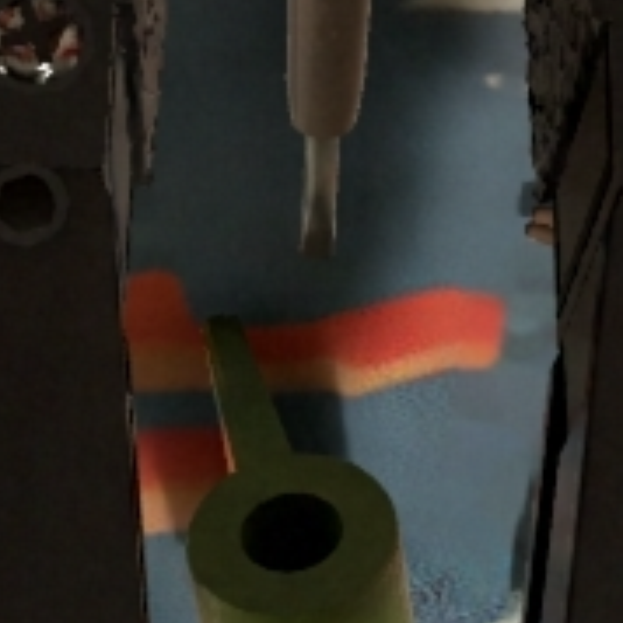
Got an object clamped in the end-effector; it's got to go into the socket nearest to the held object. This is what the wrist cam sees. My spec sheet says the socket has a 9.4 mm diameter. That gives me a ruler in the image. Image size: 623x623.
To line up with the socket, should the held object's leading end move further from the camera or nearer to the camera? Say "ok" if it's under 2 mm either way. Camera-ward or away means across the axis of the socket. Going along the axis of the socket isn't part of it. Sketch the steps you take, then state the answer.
Leading end at (316,255), socket at (291,531)
Gap along the axis ≈ 30.1 mm
Pushed straight in, it lands at (357,513)
Its miss has a component of 7.0 px further from the camera
Scale that way ≈ 8.36 px/mm
Offset = 7.0 / 8.36 = 0.8 mm
Answer: ok
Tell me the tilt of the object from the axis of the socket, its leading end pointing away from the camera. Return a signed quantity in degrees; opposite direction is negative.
3
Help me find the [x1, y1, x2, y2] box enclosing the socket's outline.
[239, 492, 342, 572]
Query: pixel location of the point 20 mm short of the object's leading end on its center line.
(325,69)
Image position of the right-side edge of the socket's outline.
(342,522)
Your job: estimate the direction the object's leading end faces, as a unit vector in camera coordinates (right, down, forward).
[-0.01, 0.87, 0.49]
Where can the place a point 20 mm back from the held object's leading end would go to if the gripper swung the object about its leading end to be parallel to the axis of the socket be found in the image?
(286,65)
